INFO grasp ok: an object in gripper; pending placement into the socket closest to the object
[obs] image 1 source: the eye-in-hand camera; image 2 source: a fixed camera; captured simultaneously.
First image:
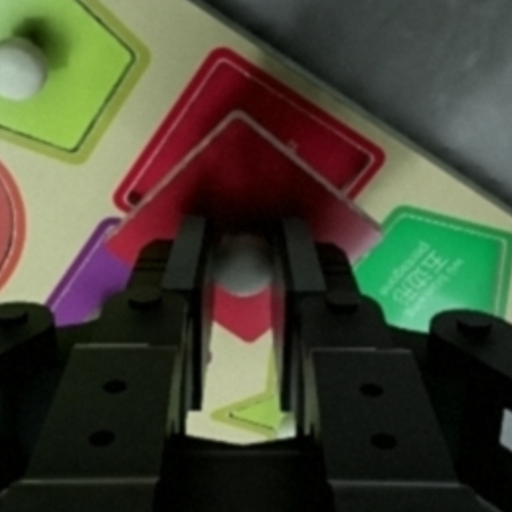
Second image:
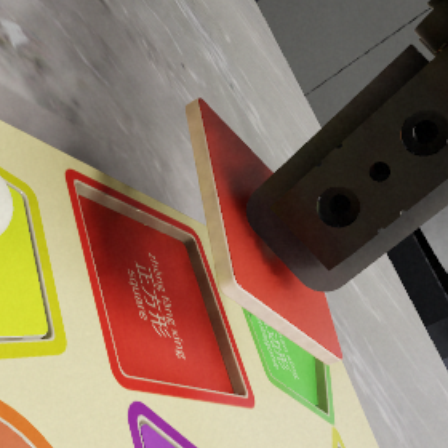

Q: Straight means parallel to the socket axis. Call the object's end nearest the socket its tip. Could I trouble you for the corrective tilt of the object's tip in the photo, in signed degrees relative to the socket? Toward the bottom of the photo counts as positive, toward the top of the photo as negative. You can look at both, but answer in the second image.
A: +5°
